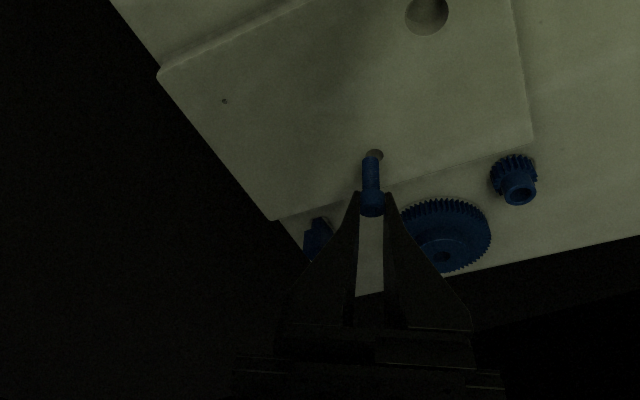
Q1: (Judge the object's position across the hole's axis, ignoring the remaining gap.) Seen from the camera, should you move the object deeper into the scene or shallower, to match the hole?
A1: Deeper
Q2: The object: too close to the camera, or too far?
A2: Too close
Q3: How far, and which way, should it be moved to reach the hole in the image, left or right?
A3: 2.2 mm right
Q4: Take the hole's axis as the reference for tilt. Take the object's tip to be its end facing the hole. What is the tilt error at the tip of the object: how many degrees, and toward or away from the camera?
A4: 13° toward the camera
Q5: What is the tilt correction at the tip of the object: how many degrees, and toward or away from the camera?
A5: 13° away from the camera
